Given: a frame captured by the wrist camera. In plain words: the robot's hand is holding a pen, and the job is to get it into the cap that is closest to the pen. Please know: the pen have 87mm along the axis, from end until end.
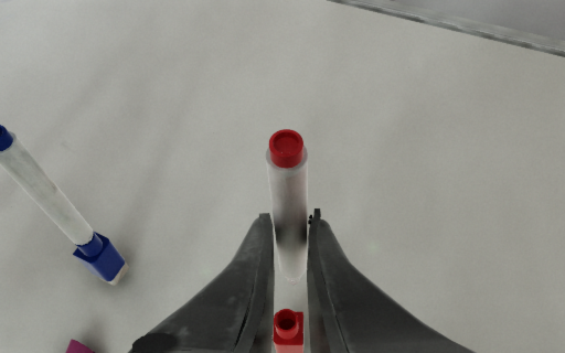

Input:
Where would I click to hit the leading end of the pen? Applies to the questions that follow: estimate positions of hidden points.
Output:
(293, 281)

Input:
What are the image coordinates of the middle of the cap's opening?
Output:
(286, 320)

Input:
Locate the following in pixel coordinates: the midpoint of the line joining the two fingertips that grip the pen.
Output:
(289, 204)

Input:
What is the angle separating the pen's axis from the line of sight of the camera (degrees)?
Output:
20°

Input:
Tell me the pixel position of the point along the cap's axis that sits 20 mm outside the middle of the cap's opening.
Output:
(283, 302)

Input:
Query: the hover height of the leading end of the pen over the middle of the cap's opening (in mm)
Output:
16 mm

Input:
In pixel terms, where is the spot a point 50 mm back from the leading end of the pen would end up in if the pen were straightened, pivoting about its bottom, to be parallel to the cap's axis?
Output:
(288, 216)

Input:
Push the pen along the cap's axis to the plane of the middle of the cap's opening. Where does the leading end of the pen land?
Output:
(295, 296)

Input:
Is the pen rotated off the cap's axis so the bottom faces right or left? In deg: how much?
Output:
0°

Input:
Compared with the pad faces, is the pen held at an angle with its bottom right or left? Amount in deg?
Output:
0°

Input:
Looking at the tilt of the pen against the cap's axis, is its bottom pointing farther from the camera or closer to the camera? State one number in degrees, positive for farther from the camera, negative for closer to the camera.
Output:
1

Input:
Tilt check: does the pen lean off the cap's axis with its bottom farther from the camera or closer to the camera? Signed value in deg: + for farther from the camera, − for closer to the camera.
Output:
1

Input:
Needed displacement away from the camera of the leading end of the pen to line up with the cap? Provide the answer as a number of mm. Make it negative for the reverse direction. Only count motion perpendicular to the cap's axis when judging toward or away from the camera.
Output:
-9
